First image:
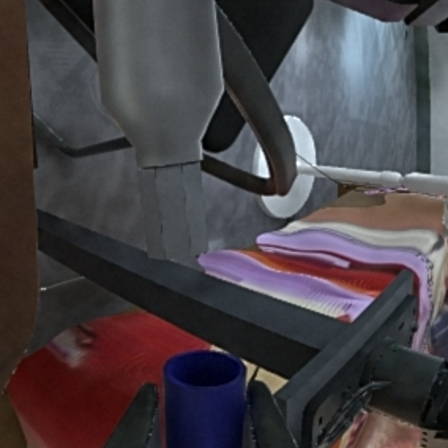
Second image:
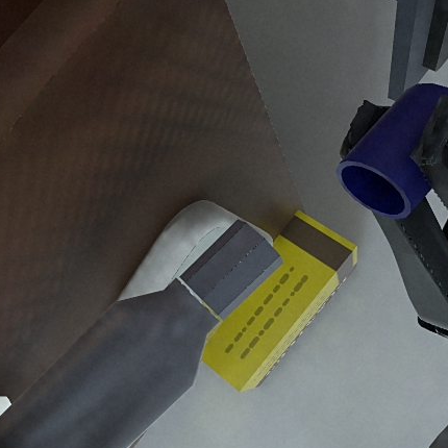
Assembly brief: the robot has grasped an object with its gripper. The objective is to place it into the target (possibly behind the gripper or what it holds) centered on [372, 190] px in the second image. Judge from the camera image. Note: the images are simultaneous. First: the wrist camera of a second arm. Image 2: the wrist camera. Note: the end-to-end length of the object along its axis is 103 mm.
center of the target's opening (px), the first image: [205, 368]
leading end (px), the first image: [178, 251]
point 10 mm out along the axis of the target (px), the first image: [205, 325]
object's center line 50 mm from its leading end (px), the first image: [154, 17]
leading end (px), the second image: [260, 240]
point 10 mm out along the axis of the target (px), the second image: [340, 224]
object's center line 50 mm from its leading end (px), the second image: [102, 394]
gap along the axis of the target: 23.5 mm
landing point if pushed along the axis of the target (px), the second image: [332, 162]
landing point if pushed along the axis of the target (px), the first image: [178, 350]
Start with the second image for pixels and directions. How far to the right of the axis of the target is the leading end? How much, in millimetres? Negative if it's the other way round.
-10.2
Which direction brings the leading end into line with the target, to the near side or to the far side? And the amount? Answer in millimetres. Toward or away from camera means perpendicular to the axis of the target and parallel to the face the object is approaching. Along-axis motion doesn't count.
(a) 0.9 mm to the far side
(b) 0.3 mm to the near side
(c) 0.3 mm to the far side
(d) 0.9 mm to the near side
d
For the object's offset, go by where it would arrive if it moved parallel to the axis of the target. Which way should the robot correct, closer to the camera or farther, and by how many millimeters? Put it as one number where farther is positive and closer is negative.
-0.9 mm
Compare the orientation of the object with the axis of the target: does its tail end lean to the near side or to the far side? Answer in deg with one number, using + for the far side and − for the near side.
6
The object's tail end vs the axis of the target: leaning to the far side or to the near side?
far side
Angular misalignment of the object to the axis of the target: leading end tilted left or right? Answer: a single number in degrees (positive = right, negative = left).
3
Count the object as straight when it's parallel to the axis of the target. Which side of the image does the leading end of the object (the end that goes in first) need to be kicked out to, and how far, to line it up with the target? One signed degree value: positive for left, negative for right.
3°
